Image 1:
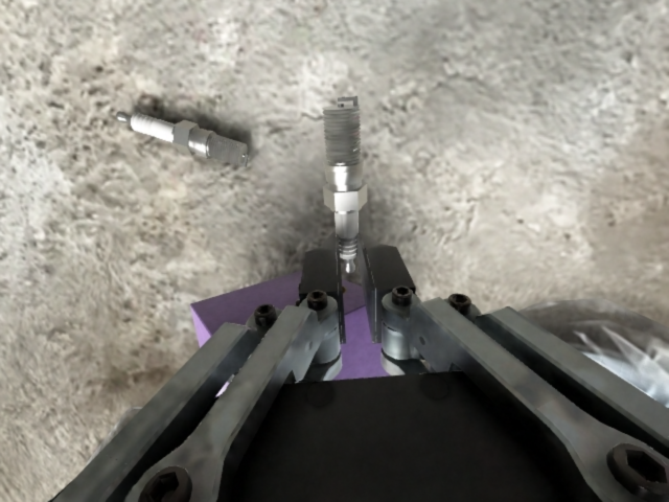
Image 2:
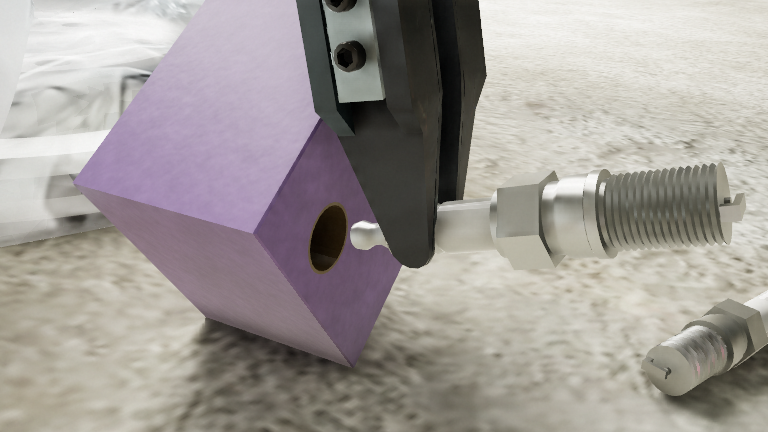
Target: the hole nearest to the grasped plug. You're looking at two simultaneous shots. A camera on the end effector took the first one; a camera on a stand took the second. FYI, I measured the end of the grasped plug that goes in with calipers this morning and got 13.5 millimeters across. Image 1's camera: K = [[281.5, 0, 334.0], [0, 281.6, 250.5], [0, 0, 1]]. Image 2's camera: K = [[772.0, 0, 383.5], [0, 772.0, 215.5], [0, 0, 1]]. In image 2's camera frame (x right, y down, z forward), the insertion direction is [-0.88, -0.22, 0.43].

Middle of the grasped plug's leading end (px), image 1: [349, 269]
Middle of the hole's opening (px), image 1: [330, 290]
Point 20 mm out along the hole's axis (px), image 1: [327, 255]
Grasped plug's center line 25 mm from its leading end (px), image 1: [346, 225]
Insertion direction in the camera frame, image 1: [0.08, 0.96, 0.25]
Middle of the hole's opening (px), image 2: [328, 238]
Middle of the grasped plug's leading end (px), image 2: [357, 235]
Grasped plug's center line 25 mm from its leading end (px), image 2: [462, 226]
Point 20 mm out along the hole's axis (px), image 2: [403, 258]
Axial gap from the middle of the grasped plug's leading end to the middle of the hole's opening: 14 mm
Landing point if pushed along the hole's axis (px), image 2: [304, 221]
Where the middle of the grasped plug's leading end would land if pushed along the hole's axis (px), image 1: [351, 295]

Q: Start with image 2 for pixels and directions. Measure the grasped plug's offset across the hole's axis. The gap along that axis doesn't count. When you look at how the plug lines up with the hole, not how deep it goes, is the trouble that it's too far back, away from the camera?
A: No

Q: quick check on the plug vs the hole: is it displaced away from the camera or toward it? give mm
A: toward the camera, 13 mm

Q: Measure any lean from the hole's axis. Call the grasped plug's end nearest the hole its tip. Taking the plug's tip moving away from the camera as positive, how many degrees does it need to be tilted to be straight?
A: -9.2°

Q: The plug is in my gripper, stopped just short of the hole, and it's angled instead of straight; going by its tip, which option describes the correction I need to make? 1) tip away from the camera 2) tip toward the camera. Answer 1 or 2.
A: 2

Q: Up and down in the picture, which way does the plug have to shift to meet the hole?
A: Down

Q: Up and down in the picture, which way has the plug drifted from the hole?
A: Up

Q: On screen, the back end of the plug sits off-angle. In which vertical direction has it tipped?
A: Up

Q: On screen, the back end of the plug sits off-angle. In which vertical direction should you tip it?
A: Down
